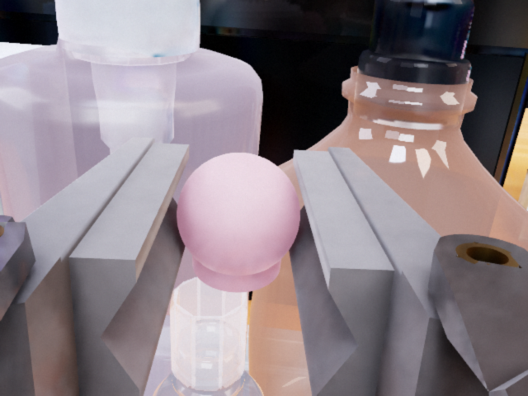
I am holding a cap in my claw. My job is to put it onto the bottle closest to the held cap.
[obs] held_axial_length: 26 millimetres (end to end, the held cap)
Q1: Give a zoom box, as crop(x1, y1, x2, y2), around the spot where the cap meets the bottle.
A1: crop(110, 110, 380, 380)
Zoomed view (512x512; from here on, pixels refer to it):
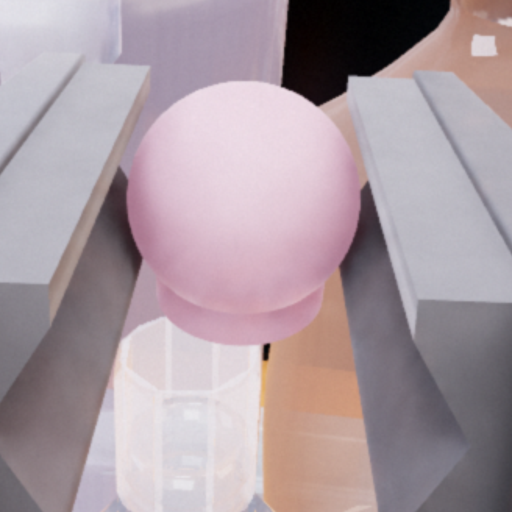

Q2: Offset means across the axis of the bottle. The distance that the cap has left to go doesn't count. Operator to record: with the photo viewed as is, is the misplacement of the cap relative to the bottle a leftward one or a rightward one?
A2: Rightward

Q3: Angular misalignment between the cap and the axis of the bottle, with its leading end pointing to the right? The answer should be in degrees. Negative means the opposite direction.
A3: -0.2

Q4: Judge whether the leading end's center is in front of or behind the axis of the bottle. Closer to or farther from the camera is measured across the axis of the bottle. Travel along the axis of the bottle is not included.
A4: In front

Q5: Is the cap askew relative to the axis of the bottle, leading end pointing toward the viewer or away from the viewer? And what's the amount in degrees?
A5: 5.0° away

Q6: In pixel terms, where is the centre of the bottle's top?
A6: (189, 351)

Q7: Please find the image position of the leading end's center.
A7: (240, 292)

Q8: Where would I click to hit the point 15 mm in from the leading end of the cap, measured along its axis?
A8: (245, 182)

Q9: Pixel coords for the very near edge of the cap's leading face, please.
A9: (240, 347)

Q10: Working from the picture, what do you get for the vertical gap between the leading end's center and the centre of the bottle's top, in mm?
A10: 10.7

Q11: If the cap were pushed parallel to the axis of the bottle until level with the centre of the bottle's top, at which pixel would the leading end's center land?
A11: (237, 366)

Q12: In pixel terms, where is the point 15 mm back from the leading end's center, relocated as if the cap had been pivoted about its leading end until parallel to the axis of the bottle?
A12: (244, 176)

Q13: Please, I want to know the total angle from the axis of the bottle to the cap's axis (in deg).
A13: 5.0
